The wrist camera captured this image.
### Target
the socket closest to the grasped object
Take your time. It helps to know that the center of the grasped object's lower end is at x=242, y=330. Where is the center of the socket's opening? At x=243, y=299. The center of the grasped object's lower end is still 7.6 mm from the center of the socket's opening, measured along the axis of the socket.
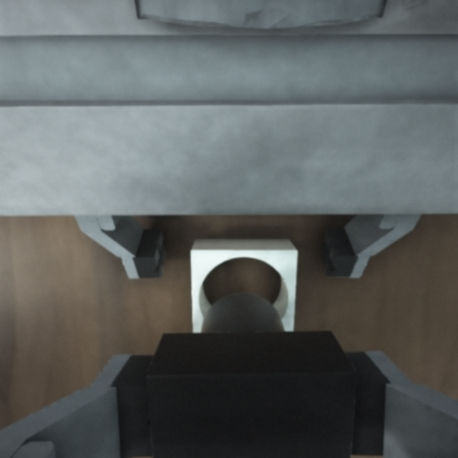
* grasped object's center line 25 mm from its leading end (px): x=244, y=366
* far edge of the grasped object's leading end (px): x=245, y=366
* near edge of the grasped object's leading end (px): x=238, y=292
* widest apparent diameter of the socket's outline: 89 px
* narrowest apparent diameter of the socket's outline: 82 px
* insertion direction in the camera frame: [0.00, -0.22, 0.98]
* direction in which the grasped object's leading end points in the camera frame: [0.01, -0.20, 0.98]
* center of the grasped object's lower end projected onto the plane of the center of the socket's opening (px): x=241, y=321
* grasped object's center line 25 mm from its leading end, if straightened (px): x=244, y=367
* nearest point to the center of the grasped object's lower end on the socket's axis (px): x=244, y=307

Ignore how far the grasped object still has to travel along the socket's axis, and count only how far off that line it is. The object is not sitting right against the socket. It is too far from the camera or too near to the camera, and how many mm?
Too far from the camera, by 11 mm.

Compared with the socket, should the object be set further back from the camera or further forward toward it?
Further forward

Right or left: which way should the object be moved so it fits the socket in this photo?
right

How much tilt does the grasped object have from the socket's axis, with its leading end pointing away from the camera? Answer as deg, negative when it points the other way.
1
